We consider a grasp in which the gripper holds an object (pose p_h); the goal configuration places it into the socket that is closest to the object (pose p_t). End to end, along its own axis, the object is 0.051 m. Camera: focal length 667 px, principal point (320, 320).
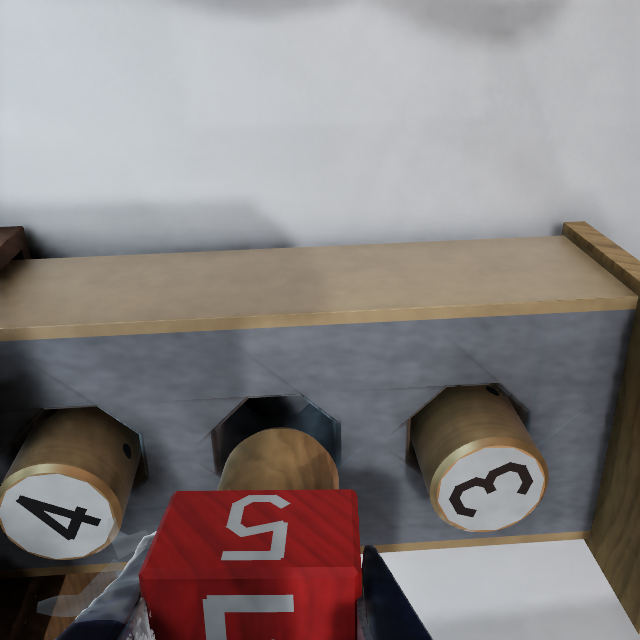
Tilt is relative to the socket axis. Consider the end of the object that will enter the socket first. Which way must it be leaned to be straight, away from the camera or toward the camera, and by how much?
Toward the camera, 8.2°
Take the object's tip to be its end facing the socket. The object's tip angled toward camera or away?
away
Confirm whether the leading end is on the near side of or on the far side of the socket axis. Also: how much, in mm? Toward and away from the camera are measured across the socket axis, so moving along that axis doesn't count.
2.2 mm to the near side
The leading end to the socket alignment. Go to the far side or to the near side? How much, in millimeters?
2.2 mm to the far side
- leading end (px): (282, 471)
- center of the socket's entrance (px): (277, 449)
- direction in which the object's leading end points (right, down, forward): [0.02, -0.30, 0.95]
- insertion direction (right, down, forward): [-0.07, -0.44, 0.90]
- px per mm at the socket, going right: 4.4
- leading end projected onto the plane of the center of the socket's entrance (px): (281, 441)
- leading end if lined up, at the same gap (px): (277, 480)
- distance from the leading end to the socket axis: 2.4 mm
